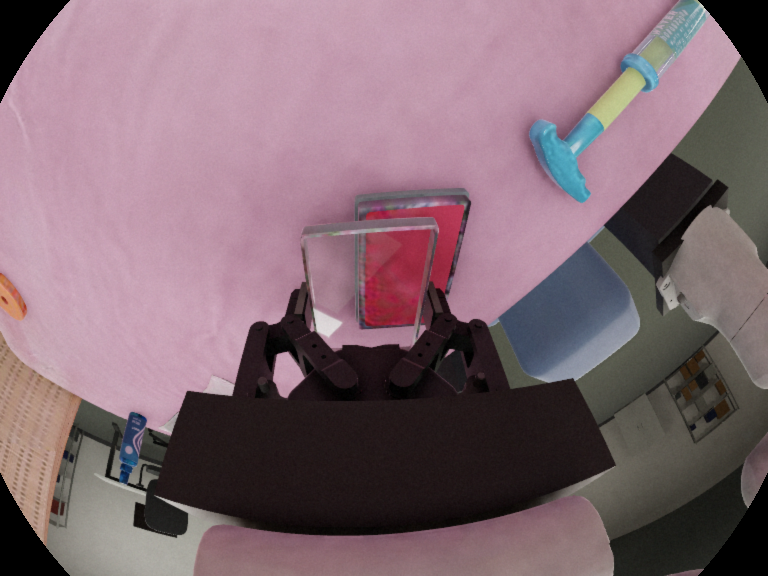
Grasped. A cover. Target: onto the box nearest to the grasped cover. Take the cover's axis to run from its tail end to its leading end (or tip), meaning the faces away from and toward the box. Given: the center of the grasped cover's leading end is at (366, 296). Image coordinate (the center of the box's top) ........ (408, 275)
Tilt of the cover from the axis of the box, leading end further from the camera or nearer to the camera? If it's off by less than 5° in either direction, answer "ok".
ok

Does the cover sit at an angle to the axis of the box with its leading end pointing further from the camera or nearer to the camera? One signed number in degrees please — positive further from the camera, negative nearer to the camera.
1

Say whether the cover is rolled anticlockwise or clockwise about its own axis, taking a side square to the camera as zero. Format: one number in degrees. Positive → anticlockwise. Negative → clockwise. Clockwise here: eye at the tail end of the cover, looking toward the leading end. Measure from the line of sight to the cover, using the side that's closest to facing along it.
-2

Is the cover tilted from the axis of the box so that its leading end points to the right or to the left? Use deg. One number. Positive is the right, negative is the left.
3

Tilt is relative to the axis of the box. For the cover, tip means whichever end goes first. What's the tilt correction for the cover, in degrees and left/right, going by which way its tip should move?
3° left

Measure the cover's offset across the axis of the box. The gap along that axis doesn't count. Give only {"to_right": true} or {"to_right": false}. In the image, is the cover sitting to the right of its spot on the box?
{"to_right": false}
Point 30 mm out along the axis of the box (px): (416, 303)
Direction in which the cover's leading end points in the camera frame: [-0.07, -0.68, 0.73]
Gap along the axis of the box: 15.6 mm
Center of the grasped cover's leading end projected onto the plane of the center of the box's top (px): (365, 281)
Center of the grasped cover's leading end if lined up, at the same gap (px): (412, 289)
